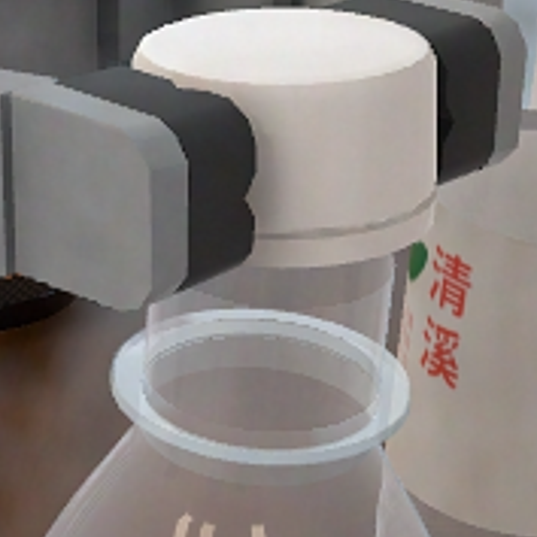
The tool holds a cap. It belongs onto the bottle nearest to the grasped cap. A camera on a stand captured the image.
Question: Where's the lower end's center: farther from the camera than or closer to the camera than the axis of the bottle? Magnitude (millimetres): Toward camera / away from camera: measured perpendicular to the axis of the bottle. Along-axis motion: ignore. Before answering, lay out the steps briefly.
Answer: Lower end at (285, 215), bottle at (261, 371)
Gap along the axis ≈ 20.5 mm
Pushed straight on, it lands at (269, 388)
Its miss has a component of 15.9 px closer to the camera
Scale that way ≈ 4.36 px/mm
Offset = 15.9 / 4.36 = 3.6 mm
Final answer: 3.6 mm closer
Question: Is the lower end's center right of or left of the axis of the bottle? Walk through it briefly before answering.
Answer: Lower end at (285, 215), bottle at (261, 371)
Gap along the axis ≈ 20.5 mm
Pushed straight on, it lands at (269, 388)
Its miss has a component of 8.8 px right
Scale that way ≈ 9.16 px/mm
Offset = 8.8 / 9.16 = 1.0 mm
Final answer: Right
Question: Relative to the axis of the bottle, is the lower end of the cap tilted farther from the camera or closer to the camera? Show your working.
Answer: If it were straight, the cap would be seen about 66° from end-on
It's seen about 71° from end-on
Its top leans 71 - 66 = 5° farther from the camera, so its lower end points closer to the camera
Final answer: Closer
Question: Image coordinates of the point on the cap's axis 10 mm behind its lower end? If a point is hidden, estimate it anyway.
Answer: (284, 122)
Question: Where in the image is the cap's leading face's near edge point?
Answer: (279, 269)
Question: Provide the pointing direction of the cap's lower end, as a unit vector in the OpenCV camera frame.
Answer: [-0.01, 0.90, 0.43]
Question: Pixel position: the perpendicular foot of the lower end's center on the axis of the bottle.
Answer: (277, 200)
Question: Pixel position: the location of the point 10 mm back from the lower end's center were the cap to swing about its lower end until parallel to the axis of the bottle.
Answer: (293, 125)
